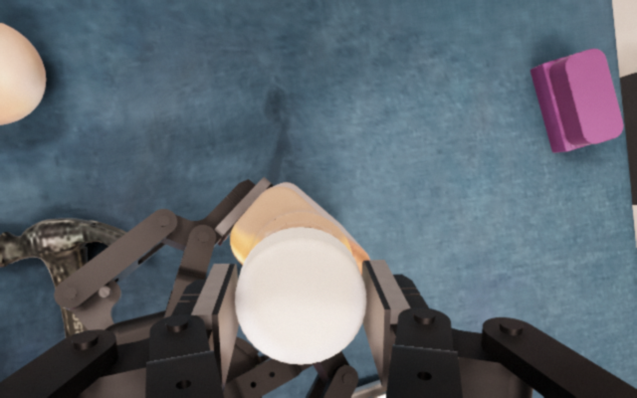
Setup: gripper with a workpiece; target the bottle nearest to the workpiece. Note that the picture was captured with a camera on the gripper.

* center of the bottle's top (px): (301, 269)
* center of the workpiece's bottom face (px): (300, 286)
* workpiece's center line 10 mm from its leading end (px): (301, 297)
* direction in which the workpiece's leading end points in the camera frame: [-0.05, -0.19, 0.98]
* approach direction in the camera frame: [-0.05, -0.04, 1.00]
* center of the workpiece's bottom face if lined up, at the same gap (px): (302, 280)
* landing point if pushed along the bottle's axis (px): (300, 274)
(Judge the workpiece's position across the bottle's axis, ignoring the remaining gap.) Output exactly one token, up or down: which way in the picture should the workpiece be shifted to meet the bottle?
up
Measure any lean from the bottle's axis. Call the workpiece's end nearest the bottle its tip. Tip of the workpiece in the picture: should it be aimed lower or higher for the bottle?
lower
